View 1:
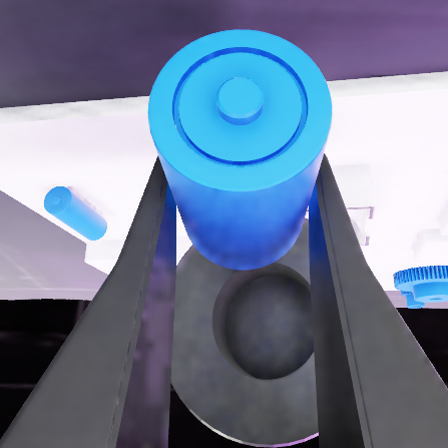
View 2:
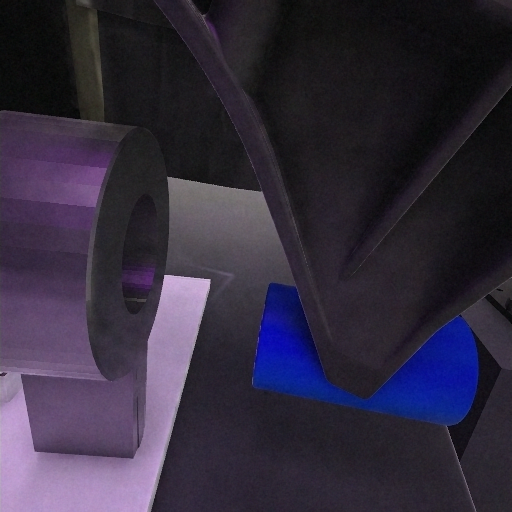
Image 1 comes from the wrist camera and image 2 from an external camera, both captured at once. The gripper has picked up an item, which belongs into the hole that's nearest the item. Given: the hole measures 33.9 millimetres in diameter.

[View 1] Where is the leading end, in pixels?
(243, 209)
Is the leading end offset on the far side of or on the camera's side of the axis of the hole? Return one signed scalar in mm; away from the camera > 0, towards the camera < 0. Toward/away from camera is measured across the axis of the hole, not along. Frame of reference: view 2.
12
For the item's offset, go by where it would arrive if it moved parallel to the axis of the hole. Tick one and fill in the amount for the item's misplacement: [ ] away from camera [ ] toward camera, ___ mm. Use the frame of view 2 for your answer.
Away from camera, 12 mm
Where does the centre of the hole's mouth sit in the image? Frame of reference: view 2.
(142, 254)
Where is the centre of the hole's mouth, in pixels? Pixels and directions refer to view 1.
(265, 318)
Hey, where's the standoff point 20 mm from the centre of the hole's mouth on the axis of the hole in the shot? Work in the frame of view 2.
(212, 261)
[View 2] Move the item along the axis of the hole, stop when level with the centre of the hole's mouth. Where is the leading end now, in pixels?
(143, 322)
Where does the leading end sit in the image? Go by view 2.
(259, 332)
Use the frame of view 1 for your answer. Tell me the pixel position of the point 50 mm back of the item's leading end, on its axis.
(240, 124)
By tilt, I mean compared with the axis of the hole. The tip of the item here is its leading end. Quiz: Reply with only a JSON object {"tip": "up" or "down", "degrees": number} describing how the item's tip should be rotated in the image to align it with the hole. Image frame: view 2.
{"tip": "down", "degrees": 4}
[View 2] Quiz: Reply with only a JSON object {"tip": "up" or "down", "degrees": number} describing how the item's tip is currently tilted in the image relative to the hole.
{"tip": "up", "degrees": 4}
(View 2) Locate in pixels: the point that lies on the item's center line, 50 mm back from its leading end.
(421, 362)
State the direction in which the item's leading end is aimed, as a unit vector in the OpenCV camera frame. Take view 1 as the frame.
[0.01, 0.47, 0.88]
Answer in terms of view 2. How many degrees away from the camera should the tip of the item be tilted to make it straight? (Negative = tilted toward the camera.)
-8°
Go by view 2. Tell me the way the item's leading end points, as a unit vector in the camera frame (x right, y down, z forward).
[-0.98, -0.16, 0.09]
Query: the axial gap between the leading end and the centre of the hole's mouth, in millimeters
37 mm
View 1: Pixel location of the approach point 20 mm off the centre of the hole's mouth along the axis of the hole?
(256, 308)
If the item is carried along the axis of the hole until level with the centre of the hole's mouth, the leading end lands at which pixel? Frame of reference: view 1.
(261, 243)
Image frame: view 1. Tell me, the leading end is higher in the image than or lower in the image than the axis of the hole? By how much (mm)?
Higher, 23 mm
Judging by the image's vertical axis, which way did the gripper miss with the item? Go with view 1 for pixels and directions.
Up
